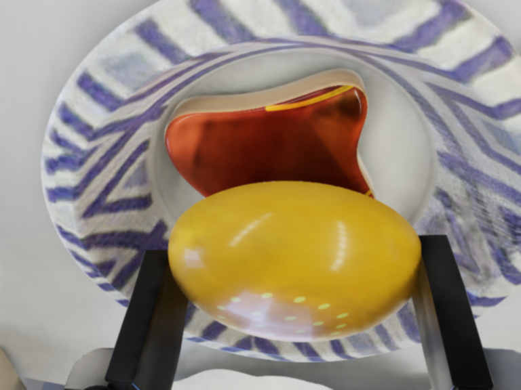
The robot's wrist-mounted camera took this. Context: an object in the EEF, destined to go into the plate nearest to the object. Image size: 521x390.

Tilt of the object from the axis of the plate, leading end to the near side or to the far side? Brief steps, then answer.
Leading end at [291, 262]
10 mm back along its center line: [290, 293]
If it were straight, that would be at [291, 291]
The difference has a component of 2.6 px to the far side
At about 2.08 px/mm, that's 2.6 / 2.08 = 1.2 mm
Its tail end leans asin(1.2 / 10) = 7° that way, so its leading end points to the near side
=> Near side
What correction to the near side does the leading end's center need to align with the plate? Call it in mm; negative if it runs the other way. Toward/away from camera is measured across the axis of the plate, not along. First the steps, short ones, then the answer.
Leading end at [291, 262], plate at [289, 249]
Gap along the axis ≈ 6.0 mm
Pushed straight in, it lands at [291, 246]
Its miss has a component of 3.0 px to the near side
Scale that way ≈ 2.11 px/mm
Offset = 3.0 / 2.11 = 1.4 mm
=> -1.4
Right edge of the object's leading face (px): [417, 268]
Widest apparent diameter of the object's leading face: 251 px
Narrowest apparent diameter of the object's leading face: 135 px
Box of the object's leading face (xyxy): [170, 178, 420, 314]
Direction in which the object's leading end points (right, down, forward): [0.09, -0.75, 0.66]
